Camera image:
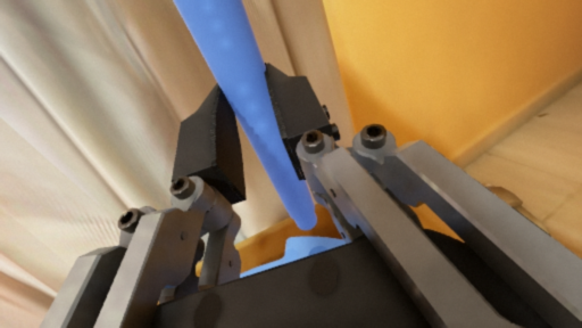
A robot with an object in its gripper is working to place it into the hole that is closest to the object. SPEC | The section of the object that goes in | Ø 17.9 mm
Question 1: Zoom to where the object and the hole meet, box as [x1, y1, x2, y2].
[210, 140, 390, 320]
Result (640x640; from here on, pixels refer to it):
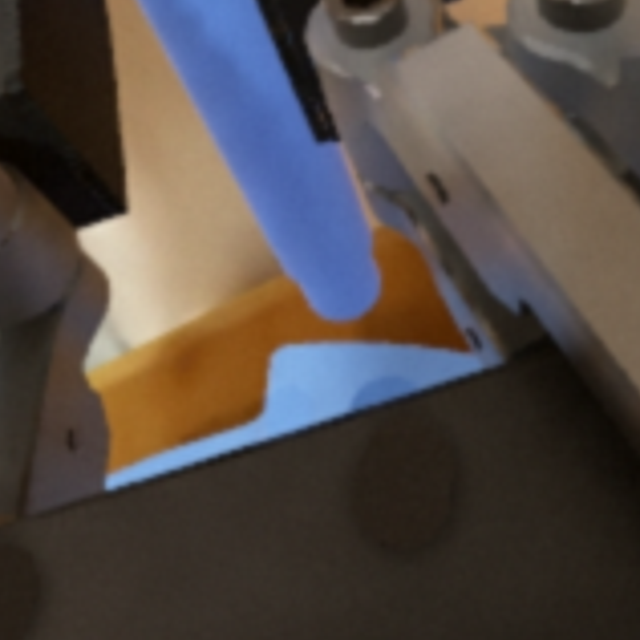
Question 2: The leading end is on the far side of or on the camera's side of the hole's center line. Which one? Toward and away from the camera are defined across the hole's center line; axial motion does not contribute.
far side
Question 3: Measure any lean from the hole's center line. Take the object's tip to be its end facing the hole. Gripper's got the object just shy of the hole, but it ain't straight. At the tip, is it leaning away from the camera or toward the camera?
Away
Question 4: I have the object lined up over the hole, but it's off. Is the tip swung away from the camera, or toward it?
Away from the camera.
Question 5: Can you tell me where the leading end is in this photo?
[344, 287]
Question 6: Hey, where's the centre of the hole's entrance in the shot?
[386, 410]
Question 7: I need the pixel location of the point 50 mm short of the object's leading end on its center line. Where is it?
[290, 167]
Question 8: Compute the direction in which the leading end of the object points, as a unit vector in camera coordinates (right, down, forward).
[0.26, 0.64, 0.72]
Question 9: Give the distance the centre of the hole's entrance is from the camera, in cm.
21.6 cm
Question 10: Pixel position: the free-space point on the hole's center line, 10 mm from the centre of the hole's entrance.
[375, 387]
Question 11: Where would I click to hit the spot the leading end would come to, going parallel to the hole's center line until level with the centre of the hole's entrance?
[377, 361]
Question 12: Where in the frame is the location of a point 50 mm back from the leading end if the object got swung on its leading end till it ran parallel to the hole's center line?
[274, 133]
